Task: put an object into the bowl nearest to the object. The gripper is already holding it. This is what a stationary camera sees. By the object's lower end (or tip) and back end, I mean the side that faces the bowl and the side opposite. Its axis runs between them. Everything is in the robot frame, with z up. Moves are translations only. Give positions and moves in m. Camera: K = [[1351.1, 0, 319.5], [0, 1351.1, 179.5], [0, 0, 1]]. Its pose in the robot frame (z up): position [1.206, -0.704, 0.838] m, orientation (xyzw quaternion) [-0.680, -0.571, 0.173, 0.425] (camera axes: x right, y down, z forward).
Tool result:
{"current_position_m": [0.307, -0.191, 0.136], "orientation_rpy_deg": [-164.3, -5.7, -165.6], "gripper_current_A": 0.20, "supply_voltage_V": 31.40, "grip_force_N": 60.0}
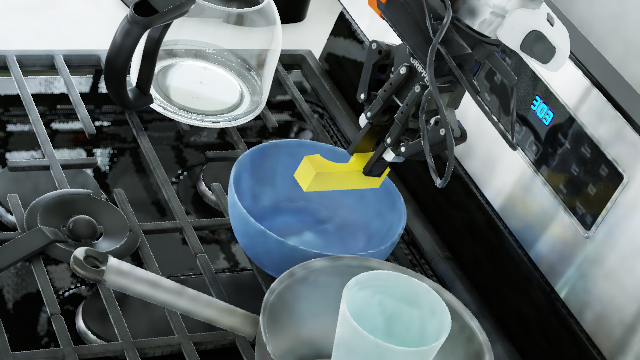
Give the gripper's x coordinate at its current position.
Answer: 0.307 m
